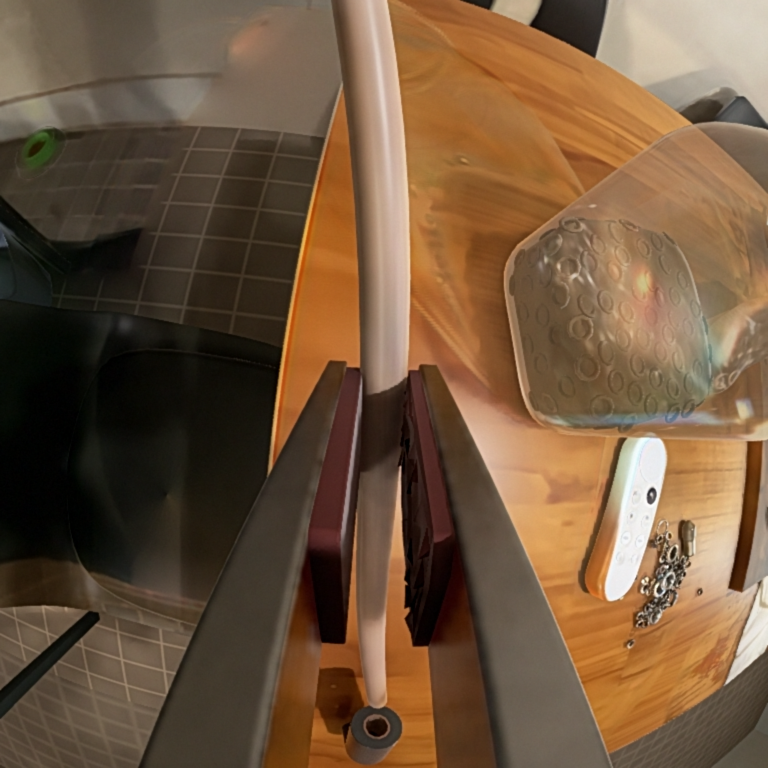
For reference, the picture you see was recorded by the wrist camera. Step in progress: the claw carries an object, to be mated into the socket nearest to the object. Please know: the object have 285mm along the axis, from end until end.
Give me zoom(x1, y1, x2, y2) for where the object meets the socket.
zoom(330, 668, 430, 768)
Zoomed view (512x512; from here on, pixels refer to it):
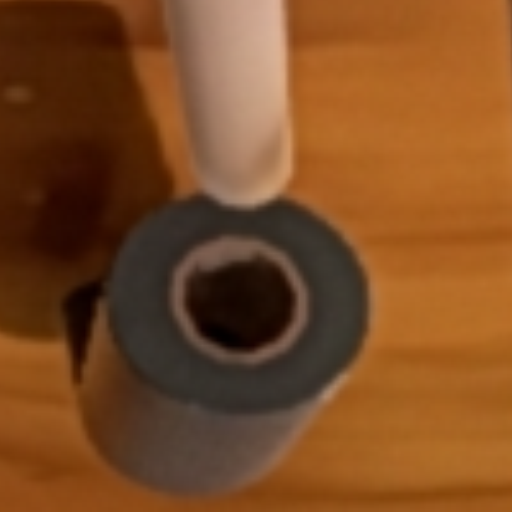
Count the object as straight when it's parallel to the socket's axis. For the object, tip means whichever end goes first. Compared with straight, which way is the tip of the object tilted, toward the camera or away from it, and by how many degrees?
Away from the camera, 4°
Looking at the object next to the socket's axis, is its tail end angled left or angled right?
Left
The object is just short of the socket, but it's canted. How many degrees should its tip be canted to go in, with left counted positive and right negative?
+7°
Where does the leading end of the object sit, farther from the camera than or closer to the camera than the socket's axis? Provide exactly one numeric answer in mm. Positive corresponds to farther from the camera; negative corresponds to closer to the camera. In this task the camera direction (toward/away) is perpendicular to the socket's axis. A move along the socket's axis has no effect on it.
3.7
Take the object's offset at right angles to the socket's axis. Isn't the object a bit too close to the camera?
No
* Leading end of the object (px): (241, 163)
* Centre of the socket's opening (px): (239, 299)
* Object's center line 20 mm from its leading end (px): (234, 92)
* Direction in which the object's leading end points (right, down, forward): [0.01, 0.90, 0.43]
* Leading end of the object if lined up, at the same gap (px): (279, 214)
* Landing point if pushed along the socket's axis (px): (206, 253)
